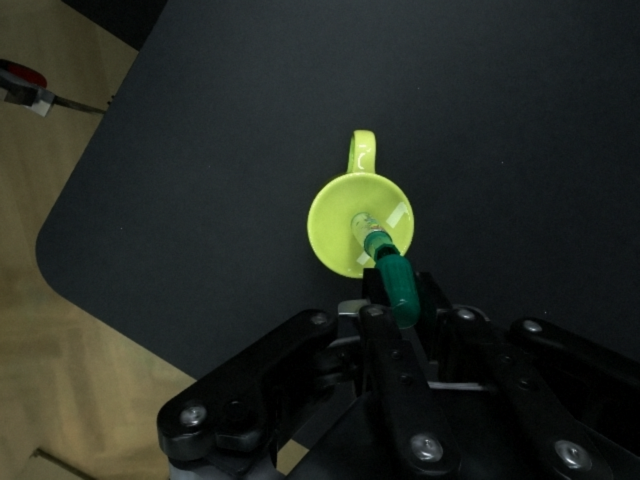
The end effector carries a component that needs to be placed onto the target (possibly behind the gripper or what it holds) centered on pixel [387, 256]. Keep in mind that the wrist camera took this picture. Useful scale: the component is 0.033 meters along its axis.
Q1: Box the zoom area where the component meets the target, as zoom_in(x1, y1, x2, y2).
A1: zoom_in(310, 220, 440, 350)
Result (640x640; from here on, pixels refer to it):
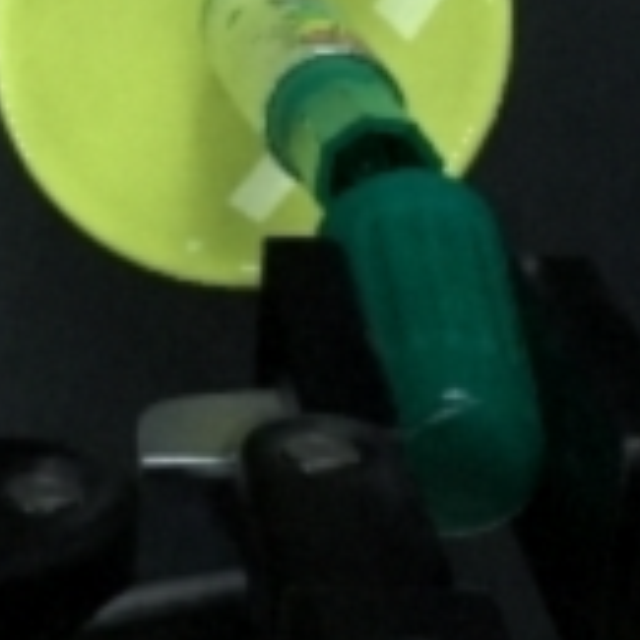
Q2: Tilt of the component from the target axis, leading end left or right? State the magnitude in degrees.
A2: right, 2°
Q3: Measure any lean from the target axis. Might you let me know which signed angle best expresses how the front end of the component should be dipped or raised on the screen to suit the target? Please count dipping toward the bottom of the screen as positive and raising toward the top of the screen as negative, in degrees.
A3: +19°
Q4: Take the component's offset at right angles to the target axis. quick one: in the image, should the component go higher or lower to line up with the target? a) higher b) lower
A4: a
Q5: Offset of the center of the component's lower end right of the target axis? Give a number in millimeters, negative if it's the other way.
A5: +1
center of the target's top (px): [379, 180]
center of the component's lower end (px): [403, 246]
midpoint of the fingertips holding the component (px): [406, 353]
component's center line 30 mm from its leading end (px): [449, 455]
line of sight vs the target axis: 15°
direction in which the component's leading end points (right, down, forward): [0.04, -0.49, 0.87]
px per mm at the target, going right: 10.4
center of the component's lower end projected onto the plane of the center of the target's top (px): [392, 230]
